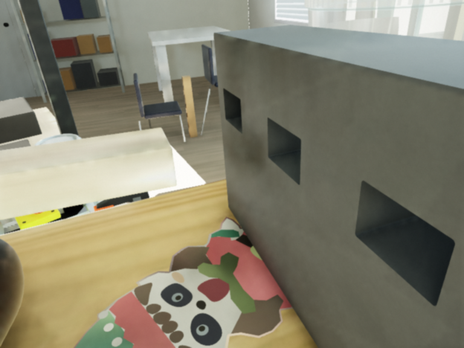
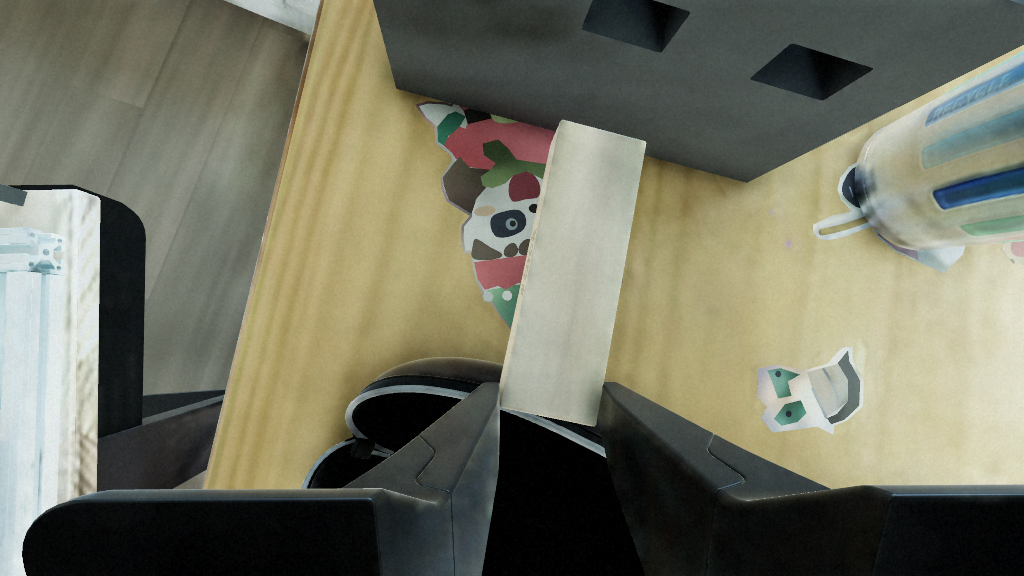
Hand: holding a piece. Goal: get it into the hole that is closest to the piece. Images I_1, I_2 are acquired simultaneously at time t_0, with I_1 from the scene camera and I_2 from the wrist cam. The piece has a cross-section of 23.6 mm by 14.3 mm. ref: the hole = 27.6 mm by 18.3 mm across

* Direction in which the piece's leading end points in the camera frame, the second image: [0.21, -0.97, 0.14]
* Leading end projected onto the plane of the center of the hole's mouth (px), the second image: (623, 4)
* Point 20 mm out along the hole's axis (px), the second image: (621, 81)
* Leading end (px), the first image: (169, 154)
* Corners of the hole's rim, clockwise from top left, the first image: (267, 117), (301, 139), (299, 185), (268, 157)
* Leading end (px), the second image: (596, 142)
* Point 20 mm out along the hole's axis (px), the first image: (234, 159)
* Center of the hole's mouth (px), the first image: (282, 149)
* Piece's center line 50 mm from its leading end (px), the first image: (13, 180)
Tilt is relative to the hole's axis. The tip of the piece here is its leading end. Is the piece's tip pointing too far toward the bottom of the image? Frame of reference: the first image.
Yes
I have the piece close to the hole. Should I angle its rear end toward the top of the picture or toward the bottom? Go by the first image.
Bottom
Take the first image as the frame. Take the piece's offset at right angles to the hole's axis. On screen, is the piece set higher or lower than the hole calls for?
higher
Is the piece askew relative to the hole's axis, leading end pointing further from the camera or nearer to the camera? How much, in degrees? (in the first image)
0°
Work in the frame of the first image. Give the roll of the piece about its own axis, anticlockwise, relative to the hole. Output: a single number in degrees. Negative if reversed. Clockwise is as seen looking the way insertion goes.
1
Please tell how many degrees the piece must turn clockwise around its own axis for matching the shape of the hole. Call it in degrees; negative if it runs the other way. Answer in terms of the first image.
1
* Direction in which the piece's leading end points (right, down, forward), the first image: [0.94, -0.18, 0.27]
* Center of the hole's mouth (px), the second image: (632, 21)
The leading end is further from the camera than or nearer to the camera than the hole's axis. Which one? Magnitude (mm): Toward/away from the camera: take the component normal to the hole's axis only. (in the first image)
Further, 2.4 mm
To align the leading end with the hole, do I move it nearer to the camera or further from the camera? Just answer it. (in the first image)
Nearer
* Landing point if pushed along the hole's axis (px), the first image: (277, 133)
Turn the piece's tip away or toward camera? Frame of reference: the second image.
toward
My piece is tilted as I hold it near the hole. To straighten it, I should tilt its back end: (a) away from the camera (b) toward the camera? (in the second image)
a
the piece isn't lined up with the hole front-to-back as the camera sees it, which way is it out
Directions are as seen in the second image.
forward, toward the camera
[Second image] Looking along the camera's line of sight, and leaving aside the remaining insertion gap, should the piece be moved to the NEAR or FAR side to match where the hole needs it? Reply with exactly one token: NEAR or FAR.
FAR
